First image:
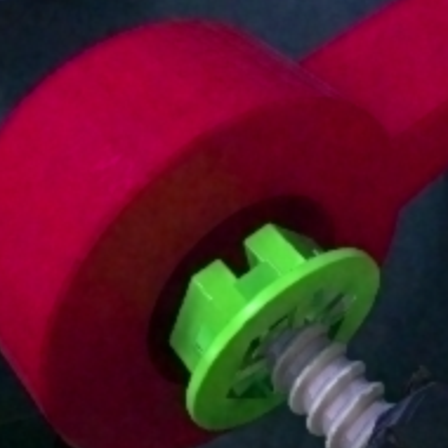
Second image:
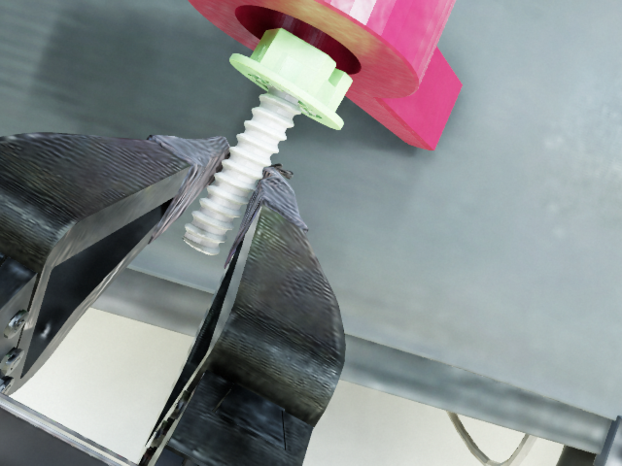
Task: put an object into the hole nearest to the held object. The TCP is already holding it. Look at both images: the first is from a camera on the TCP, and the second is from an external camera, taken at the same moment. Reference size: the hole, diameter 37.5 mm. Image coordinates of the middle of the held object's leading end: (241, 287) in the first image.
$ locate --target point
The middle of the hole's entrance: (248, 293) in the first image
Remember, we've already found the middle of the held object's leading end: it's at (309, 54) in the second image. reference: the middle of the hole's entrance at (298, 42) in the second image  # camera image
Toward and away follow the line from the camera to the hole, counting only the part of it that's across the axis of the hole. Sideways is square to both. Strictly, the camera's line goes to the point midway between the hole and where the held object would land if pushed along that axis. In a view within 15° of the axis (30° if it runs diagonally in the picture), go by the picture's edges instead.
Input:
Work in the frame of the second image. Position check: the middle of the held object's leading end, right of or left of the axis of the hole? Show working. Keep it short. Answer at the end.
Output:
Leading end at (309, 54), hole at (298, 42)
Gap along the axis ≈ 3.2 mm
Pushed straight in, it lands at (314, 42)
Its miss has a component of 15.2 px right
Scale that way ≈ 3.75 px/mm
Offset = 15.2 / 3.75 = 4.1 mm
=> Right
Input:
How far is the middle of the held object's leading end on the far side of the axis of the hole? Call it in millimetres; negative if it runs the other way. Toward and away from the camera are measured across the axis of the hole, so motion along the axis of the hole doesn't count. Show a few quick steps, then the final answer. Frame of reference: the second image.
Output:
The second image: leading end at (309, 54), hole at (298, 42)
The first image: leading end at (241, 287), hole at (248, 293)
Let g be the gap along the axis, d the offset away from the second image's camera, and s the offset to the right in the second image
s ≈ 4.1 mm
In the second image it looks 1.4 mm out along the axis: 0.96 g + 0.26 d = 1.4
In the first image it looks 0.1 mm across the axis (down is positive): -0.55 d - 0.84 s = 0.1
Solving: g = 3.2 mm, d = -6.4 mm
=> -6.4
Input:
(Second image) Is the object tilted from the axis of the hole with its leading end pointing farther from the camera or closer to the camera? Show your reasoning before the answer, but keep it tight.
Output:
If it were straight, the object would be seen about 75° from end-on
It's seen about 80° from end-on
Its back end leans 80 - 75 = 5° farther from the camera, so its leading end points closer to the camera
=> Closer
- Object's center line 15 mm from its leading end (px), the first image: (302, 357)
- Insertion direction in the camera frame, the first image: [-0.65, -0.51, 0.56]
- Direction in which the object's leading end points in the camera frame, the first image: [-0.64, -0.62, 0.46]
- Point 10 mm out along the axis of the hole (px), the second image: (284, 76)
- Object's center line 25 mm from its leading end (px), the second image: (262, 136)
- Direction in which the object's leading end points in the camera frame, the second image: [0.52, -0.85, -0.09]
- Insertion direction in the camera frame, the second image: [0.39, -0.92, -0.04]
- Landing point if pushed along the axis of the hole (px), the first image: (228, 274)
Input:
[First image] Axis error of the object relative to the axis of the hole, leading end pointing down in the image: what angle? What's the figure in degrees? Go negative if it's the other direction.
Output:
-4
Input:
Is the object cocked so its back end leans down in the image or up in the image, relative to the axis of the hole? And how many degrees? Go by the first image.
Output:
4 degrees down
